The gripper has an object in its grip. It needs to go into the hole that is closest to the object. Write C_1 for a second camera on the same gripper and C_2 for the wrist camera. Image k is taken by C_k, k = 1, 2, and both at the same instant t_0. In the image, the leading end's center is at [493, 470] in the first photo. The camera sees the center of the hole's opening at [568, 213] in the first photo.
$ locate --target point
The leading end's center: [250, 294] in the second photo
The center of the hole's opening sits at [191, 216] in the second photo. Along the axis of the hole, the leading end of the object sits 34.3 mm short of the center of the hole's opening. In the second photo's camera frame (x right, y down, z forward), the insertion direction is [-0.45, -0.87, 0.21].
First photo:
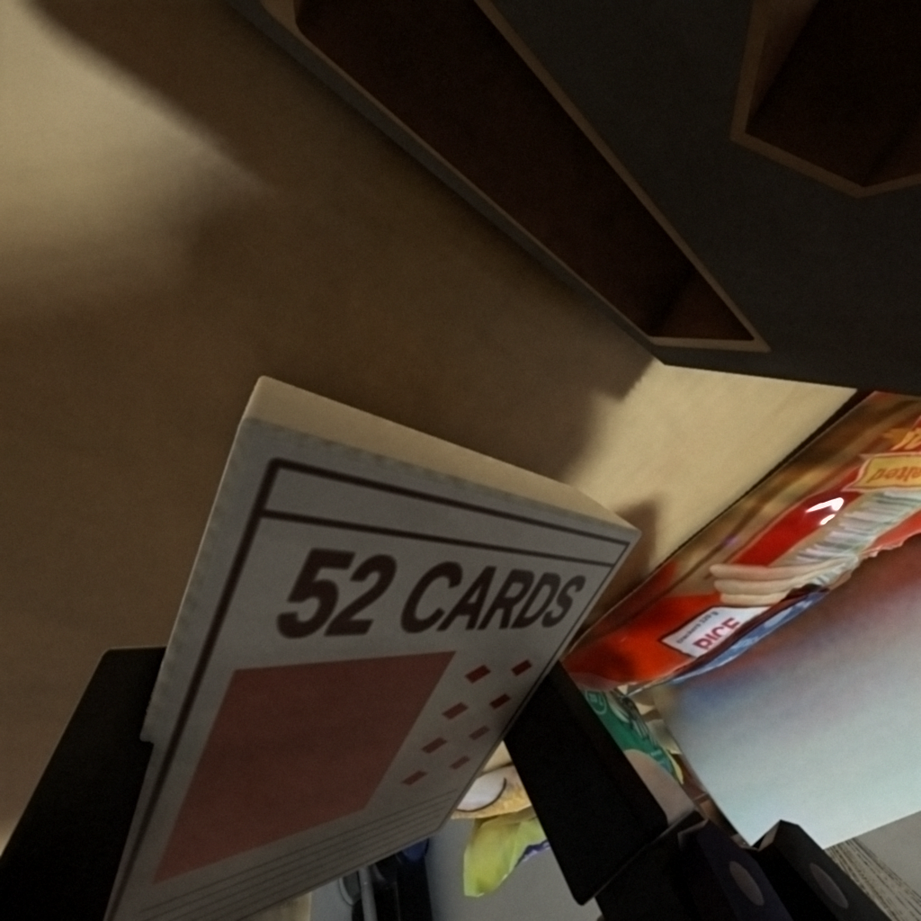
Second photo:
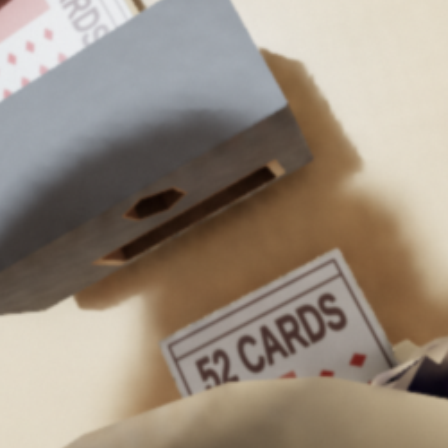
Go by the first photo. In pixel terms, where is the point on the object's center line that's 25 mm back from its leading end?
[427, 596]

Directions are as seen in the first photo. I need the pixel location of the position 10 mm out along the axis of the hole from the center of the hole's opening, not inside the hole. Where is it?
[530, 291]

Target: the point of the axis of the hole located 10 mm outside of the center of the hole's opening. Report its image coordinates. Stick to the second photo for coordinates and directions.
[203, 241]

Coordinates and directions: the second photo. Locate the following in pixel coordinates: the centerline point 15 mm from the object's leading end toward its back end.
[271, 335]

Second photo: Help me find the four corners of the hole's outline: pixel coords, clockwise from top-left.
[100, 259], [266, 165], [277, 176], [126, 261]

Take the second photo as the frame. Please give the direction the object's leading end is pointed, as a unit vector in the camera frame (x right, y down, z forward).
[-0.45, -0.87, 0.19]

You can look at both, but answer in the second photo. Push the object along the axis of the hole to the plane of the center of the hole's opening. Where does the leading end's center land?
[207, 206]

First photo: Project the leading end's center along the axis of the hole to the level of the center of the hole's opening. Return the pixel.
[609, 246]

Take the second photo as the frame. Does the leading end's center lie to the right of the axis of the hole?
Yes

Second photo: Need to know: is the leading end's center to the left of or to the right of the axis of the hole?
Right

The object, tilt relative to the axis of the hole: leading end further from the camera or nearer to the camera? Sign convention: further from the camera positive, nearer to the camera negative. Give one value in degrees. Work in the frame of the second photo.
-1

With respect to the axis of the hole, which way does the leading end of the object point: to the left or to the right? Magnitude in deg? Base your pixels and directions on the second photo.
0°

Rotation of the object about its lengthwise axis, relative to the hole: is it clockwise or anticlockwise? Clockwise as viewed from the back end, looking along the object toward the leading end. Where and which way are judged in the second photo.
Clockwise

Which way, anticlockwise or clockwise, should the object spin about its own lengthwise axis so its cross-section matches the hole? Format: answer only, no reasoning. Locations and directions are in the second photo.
Anticlockwise

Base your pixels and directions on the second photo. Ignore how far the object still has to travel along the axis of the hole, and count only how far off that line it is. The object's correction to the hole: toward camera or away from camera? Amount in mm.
Away from camera, 3 mm.

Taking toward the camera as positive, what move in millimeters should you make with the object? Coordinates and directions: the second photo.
-3 mm

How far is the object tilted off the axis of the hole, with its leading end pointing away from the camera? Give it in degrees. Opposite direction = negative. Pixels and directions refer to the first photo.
-1

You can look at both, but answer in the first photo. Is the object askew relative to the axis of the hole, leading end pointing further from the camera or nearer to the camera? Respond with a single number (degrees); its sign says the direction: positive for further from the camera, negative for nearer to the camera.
-1

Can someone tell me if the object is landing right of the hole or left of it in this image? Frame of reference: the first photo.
It's landing right of it.
